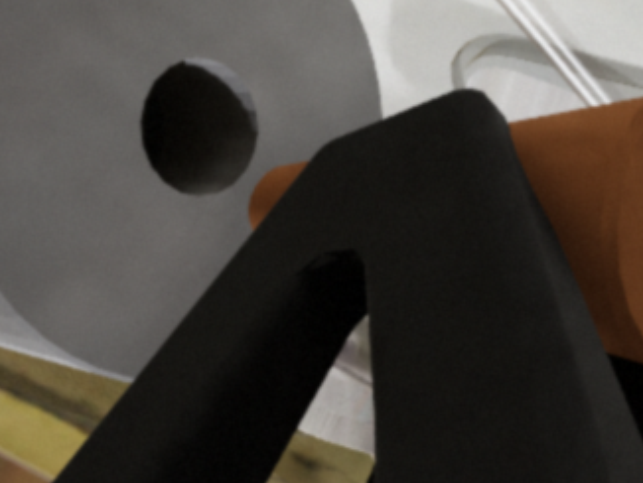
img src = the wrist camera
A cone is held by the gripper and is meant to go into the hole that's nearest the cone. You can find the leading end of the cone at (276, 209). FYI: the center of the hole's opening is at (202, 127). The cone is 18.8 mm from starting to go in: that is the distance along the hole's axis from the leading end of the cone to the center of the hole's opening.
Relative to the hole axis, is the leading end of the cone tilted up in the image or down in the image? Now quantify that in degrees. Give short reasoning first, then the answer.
Leading end at (276, 209)
30 mm back along its center line: (556, 223)
If it were straight, that would be at (552, 227)
The difference has a component of 3.8 px up in the image
At about 14.62 px/mm, that's 3.8 / 14.62 = 0.3 mm
Its rear end leans asin(0.3 / 30) = 1° that way, so its leading end points down in the image
Final answer: 1° down

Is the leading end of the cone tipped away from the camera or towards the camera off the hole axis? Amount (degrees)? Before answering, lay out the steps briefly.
If it were straight, the cone would be seen about 38° from end-on
It's seen about 39° from end-on
Its rear end leans 39 - 38 = 1° away from the camera, so its leading end points towards the camera
Final answer: 1° towards

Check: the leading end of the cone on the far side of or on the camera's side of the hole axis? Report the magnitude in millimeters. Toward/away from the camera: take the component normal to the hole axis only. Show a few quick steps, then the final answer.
Leading end at (276, 209), hole at (202, 127)
Gap along the axis ≈ 18.8 mm
Pushed straight in, it lands at (158, 202)
Its miss has a component of 42.3 px towards the camera
Scale that way ≈ 8.49 px/mm
Offset = 42.3 / 8.49 = 5.0 mm
Final answer: 5.0 mm to the camera's side

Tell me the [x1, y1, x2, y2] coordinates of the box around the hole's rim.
[141, 58, 257, 196]

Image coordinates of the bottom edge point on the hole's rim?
(200, 196)

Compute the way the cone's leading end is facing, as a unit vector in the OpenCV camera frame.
[-0.75, 0.01, 0.67]

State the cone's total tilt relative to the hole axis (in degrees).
1
